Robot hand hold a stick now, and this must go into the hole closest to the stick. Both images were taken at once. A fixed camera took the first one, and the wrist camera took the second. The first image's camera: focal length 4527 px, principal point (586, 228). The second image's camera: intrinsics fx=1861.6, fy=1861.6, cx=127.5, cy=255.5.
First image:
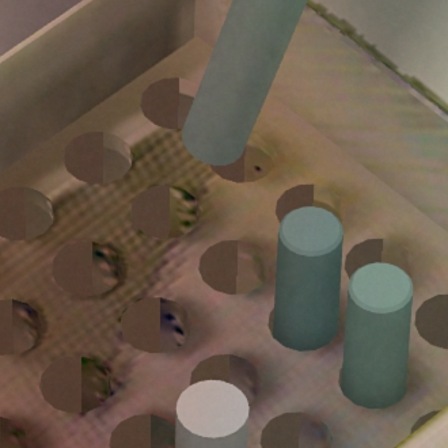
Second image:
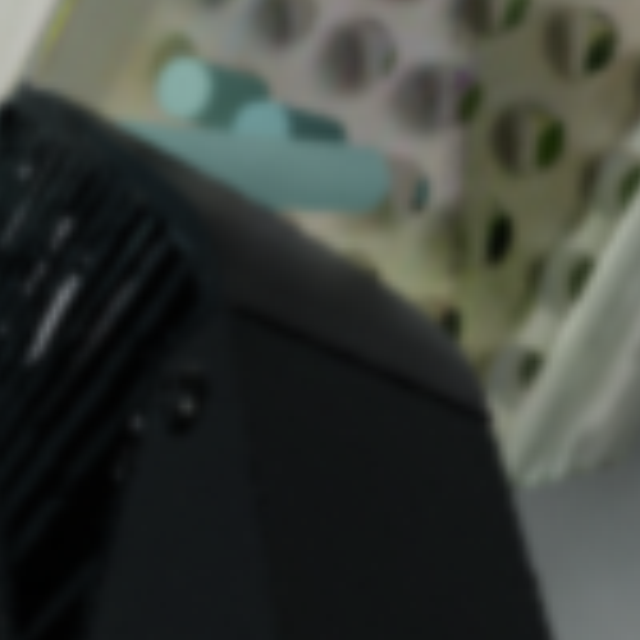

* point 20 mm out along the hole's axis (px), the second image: (341, 176)
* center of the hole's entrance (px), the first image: (233, 267)
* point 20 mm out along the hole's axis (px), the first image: (237, 164)
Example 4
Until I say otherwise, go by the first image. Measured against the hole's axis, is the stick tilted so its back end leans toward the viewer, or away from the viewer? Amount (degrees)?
2 degrees toward
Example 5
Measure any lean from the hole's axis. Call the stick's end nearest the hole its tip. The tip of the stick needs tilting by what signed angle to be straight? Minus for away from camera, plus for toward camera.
+2°
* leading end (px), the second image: (362, 179)
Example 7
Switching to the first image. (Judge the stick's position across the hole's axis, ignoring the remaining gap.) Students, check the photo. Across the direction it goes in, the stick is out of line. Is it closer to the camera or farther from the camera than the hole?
Farther
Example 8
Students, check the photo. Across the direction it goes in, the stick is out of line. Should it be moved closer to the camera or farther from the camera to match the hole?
Closer
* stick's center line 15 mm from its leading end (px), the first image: (242, 66)
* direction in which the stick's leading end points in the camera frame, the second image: [0.65, 0.01, 0.76]
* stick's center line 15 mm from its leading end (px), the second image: (288, 174)
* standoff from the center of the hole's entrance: 22.1 mm
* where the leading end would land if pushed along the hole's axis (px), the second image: (422, 193)
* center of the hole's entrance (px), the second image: (396, 189)
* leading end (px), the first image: (212, 142)
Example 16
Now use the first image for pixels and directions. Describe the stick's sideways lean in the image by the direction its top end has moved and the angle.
Right, 13°
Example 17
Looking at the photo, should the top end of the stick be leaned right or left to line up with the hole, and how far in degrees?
Left, 13°
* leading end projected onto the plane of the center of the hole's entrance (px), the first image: (208, 256)
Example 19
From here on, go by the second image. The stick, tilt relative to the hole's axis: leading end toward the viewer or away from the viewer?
toward
